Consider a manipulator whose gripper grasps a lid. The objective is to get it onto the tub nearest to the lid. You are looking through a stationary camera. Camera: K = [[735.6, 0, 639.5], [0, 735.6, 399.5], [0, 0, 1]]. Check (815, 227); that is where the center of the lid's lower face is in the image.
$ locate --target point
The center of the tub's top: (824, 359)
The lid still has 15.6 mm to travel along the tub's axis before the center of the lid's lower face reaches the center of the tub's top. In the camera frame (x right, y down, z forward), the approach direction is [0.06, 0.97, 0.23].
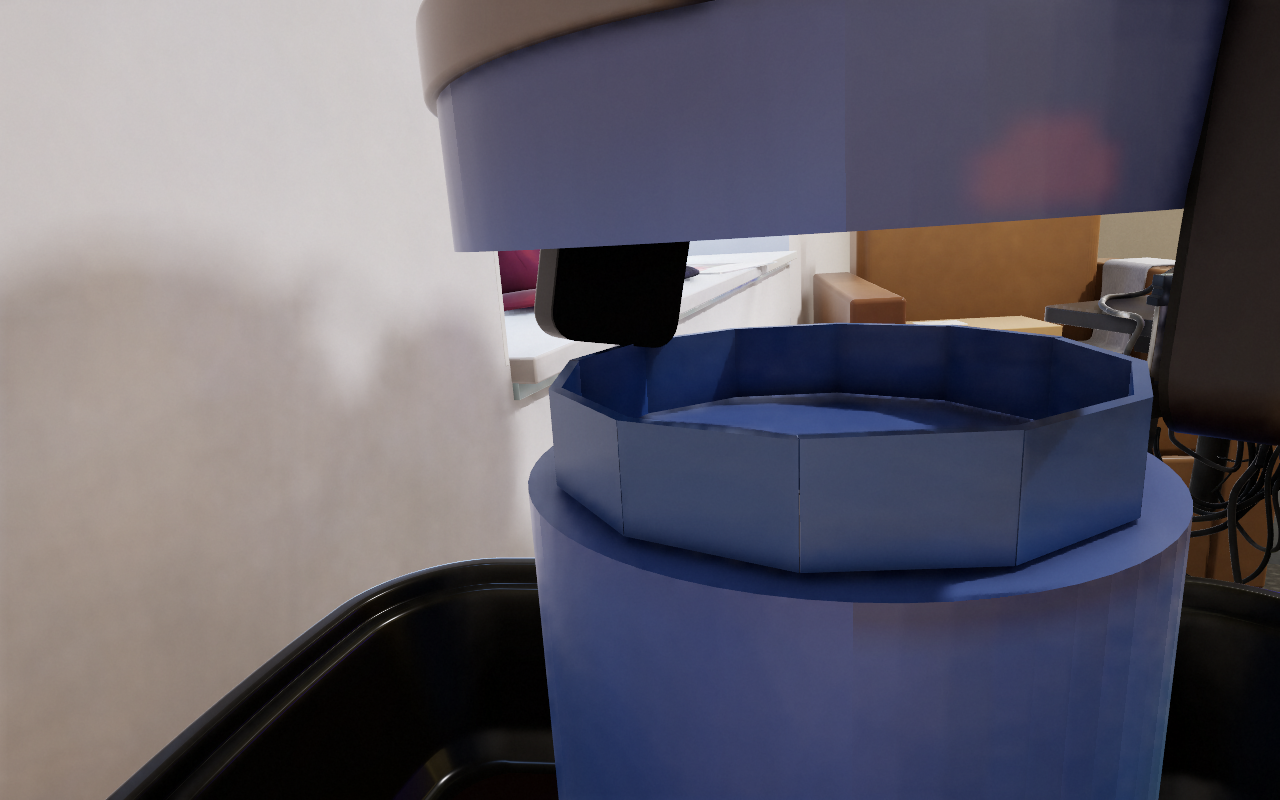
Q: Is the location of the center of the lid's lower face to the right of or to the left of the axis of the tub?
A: Left
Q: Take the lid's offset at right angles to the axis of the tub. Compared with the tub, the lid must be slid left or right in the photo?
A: Right
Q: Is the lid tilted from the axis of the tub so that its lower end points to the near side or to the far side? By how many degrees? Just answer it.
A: 0 deg
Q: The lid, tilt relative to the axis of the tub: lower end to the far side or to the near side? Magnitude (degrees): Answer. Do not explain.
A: 0 deg
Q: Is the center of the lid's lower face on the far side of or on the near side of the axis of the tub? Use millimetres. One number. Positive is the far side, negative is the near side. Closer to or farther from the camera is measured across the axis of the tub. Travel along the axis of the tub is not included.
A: -9
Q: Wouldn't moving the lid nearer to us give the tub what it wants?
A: No
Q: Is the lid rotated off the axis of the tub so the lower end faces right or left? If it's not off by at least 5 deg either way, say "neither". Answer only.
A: neither
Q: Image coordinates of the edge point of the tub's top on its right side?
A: (1135, 353)
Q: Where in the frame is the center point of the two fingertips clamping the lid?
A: (799, 441)
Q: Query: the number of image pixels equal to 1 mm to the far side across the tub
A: 1.6
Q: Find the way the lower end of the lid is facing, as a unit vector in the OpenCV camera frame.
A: [0.07, 0.97, 0.22]
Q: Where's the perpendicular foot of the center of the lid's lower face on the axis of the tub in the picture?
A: (823, 225)
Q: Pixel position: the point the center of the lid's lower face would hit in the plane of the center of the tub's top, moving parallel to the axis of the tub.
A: (816, 375)
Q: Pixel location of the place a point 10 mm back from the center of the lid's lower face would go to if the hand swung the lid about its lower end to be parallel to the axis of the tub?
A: (814, 125)
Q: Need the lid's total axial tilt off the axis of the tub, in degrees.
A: 1
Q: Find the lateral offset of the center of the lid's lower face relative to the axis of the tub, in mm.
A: 9
